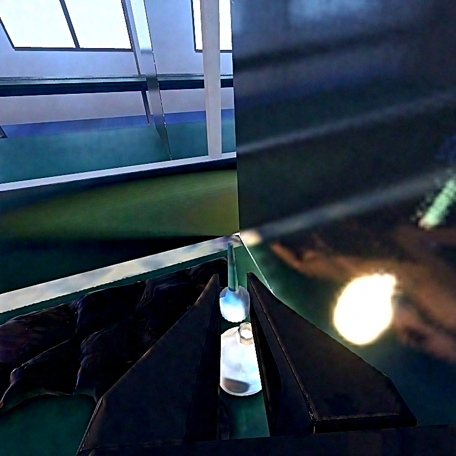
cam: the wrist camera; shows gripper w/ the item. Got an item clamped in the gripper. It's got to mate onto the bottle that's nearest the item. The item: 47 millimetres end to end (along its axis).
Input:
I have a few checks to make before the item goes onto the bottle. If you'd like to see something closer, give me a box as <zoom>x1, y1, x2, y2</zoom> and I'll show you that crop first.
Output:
<zoom>160, 220, 310, 370</zoom>
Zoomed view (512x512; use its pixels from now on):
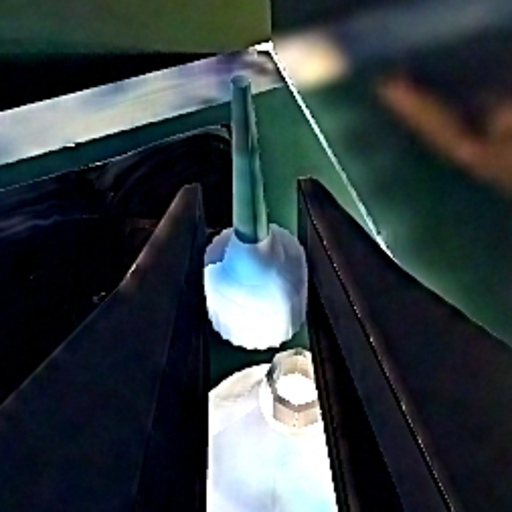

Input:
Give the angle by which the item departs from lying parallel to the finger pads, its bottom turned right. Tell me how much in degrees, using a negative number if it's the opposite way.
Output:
1.3

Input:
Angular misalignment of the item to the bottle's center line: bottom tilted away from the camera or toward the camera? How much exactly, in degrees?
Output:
Toward, 0.9°

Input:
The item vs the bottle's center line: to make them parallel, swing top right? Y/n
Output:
Yes

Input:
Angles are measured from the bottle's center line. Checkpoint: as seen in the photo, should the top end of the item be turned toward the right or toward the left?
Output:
right

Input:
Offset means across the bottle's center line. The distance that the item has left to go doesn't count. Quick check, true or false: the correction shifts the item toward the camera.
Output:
False

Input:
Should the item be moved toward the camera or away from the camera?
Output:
away from the camera
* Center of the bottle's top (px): (298, 379)
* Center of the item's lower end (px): (257, 300)
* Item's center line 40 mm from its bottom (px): (243, 120)
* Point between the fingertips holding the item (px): (250, 210)
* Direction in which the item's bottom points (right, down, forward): [0.06, 0.79, 0.61]
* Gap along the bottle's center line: 34.4 mm
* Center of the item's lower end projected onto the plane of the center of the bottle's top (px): (252, 398)
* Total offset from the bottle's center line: 9.5 mm
